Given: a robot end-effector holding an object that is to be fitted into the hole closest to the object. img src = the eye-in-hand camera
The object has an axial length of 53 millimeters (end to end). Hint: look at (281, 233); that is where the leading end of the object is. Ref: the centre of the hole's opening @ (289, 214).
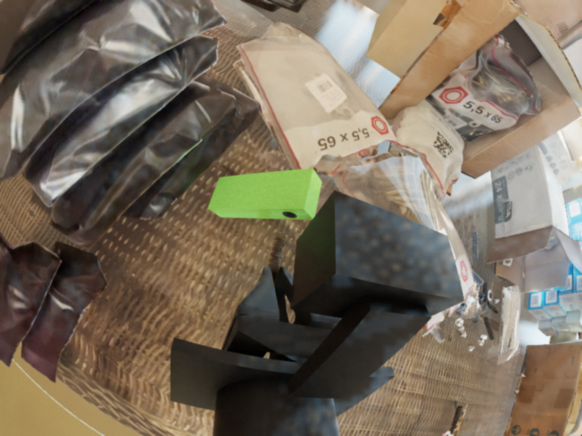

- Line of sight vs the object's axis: 78.9 deg
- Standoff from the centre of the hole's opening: 0.014 m
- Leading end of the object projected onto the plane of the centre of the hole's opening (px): (285, 218)
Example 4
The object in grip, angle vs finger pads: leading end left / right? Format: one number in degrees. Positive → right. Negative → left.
-0.3
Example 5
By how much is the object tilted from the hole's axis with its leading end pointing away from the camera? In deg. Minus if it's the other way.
-5.4
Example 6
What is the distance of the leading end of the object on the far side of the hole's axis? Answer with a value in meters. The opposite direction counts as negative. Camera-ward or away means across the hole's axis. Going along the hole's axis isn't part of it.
0.009
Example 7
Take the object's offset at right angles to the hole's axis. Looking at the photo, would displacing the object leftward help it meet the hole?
No
